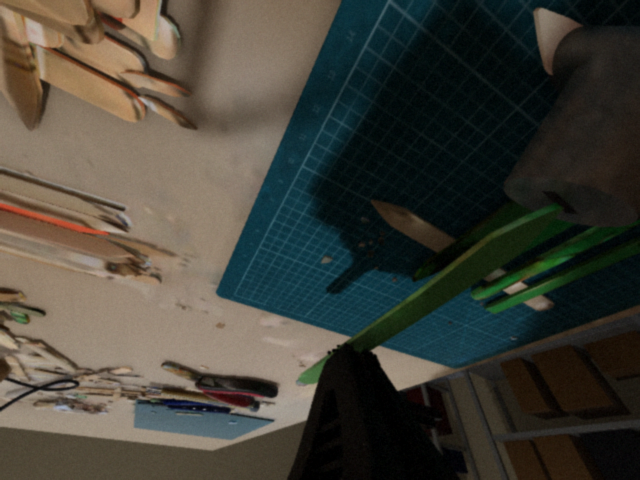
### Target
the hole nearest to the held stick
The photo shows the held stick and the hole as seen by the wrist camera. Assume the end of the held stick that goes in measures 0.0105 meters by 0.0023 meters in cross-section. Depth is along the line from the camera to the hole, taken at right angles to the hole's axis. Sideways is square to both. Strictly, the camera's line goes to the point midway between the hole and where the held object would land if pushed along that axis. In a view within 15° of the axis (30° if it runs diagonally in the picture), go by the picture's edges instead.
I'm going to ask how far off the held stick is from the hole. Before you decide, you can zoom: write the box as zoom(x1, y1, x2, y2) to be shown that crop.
zoom(420, 130, 640, 350)
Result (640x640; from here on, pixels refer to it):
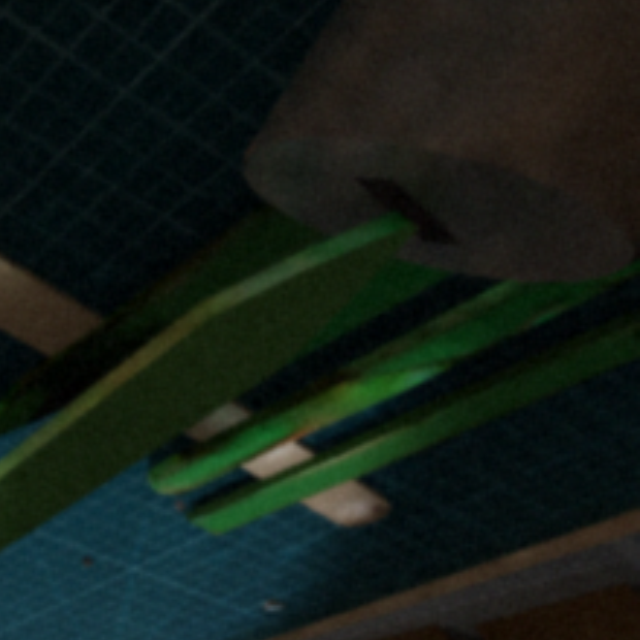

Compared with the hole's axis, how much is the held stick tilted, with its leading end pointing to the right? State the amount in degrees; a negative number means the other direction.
+22.4

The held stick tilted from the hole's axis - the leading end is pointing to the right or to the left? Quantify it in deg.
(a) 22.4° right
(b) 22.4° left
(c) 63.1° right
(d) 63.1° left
a

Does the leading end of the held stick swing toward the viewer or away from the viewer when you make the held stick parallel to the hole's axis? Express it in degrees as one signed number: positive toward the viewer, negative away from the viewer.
-15.3

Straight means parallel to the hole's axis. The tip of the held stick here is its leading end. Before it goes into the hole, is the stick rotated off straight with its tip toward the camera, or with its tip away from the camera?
It's rotated with its tip toward the camera.

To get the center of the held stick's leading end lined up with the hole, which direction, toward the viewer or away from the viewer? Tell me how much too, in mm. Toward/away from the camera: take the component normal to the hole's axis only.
Away, 0.6 mm

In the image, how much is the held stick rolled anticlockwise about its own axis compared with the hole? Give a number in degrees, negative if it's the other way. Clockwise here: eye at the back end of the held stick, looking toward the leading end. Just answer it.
+2.7
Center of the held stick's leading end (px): x=407, y=218
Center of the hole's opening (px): x=407, y=211
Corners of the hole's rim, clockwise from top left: x=350, y=176, x=393, y=179, x=464, y=246, x=420, y=240
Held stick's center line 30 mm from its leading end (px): x=96, y=433
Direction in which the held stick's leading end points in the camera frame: [0.54, -0.66, -0.53]

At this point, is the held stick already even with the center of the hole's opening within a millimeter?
Yes
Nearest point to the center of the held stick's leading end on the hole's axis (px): x=401, y=220
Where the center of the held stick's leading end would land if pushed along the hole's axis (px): x=413, y=210
